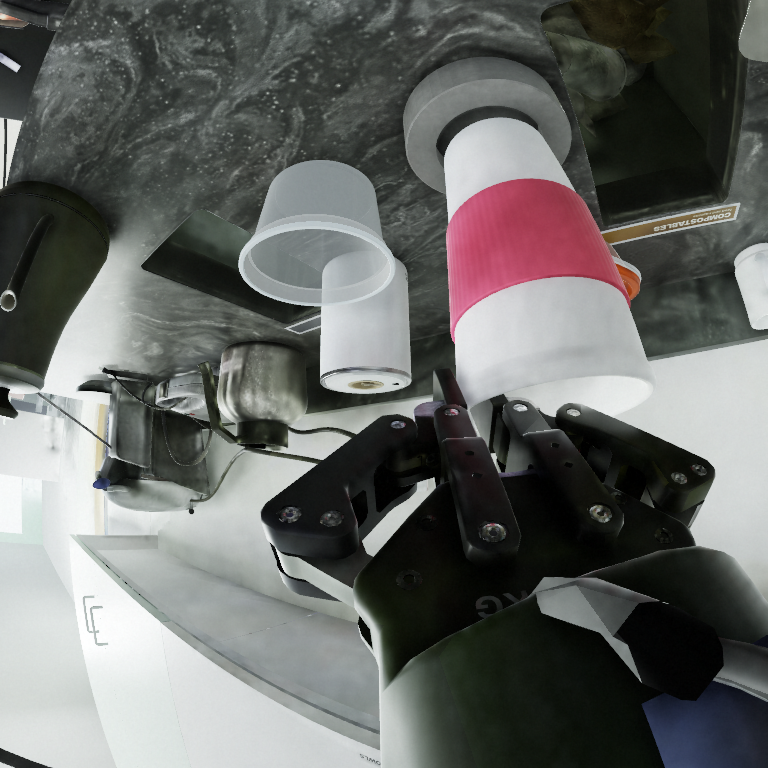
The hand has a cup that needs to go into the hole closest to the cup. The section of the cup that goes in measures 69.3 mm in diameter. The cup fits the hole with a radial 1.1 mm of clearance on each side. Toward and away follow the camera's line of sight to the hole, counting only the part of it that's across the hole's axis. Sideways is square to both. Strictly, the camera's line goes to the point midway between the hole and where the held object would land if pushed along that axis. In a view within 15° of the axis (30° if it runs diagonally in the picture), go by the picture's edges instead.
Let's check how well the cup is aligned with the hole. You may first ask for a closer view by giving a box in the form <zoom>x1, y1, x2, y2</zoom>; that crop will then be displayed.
<zoom>240, 40, 700, 500</zoom>
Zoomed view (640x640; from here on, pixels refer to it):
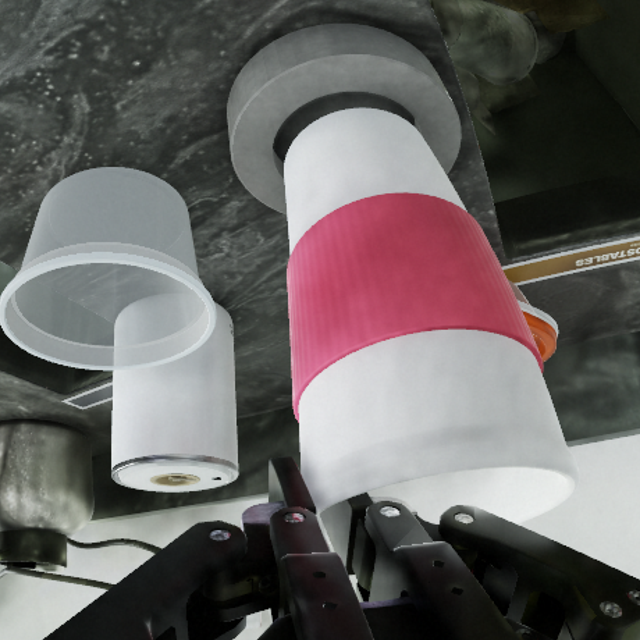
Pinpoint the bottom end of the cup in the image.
[357, 167]
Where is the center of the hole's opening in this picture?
[348, 150]
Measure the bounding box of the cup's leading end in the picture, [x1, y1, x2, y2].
[283, 106, 428, 218]
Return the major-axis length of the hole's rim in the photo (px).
150
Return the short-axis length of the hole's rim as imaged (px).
107
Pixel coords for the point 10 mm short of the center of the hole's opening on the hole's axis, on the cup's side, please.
[352, 164]
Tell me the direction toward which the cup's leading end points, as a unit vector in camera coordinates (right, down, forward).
[-0.02, -0.94, 0.33]
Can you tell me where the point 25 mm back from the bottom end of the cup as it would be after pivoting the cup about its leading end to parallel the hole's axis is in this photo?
[367, 206]
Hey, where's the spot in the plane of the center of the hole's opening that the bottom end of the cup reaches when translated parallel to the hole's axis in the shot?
[352, 149]
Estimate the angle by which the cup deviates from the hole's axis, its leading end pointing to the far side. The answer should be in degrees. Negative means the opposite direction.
5
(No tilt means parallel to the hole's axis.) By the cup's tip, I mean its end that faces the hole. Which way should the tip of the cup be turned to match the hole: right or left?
Right
